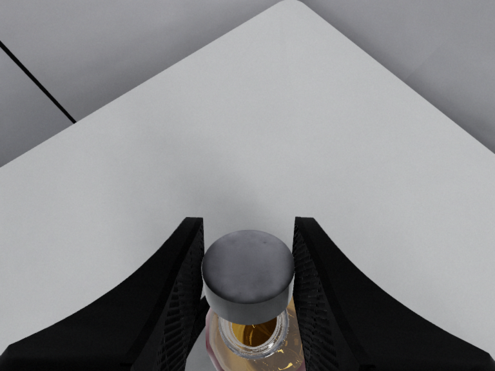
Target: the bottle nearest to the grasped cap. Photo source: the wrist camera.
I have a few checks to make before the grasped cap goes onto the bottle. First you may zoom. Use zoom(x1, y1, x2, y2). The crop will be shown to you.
zoom(160, 211, 320, 371)
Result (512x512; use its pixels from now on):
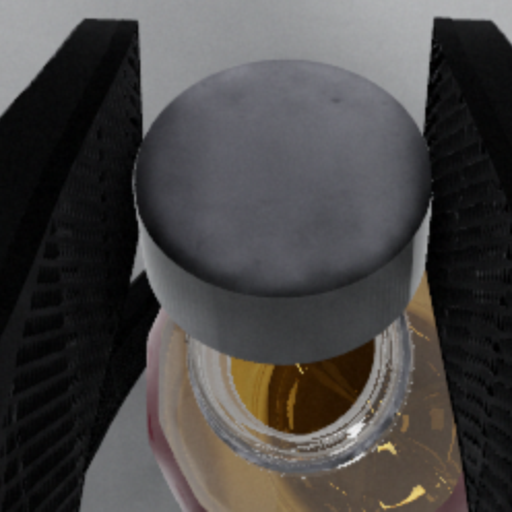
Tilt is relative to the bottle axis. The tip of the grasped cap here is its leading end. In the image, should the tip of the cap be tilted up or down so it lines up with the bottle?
up
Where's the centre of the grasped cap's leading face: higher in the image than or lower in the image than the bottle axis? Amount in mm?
Higher, 7.4 mm
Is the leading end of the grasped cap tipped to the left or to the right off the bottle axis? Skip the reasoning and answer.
Left
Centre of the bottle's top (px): (287, 336)
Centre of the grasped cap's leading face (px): (285, 237)
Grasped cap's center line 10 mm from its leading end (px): (283, 175)
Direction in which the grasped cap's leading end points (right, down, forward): [0.02, 0.79, 0.61]
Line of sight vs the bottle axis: 9 degrees
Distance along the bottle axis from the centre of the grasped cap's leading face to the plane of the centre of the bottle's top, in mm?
Unclear when looking along the axis: probably 14 to 31 mm. A look from the side would help.
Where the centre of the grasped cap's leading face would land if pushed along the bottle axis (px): (309, 273)
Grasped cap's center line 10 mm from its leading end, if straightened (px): (273, 219)
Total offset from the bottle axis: 7.9 mm
